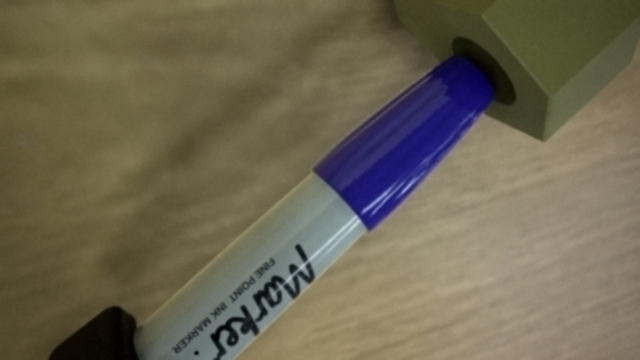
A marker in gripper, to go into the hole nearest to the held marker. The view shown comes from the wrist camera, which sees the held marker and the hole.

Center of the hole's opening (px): (483, 71)
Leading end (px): (471, 78)
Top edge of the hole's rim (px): (453, 38)
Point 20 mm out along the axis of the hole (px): (420, 127)
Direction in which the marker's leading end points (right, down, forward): [0.73, -0.67, 0.10]
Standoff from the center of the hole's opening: 1 mm
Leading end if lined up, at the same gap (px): (480, 73)
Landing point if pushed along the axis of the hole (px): (474, 76)
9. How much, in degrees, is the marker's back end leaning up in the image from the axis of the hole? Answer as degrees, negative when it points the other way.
-1
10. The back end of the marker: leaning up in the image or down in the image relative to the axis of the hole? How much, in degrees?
Down, 1°
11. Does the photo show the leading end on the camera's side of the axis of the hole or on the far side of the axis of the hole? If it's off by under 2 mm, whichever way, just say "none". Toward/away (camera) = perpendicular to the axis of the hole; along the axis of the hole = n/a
Far side
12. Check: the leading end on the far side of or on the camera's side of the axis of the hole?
Far side
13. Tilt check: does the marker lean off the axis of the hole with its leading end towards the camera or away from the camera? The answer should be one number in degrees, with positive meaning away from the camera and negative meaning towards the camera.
1
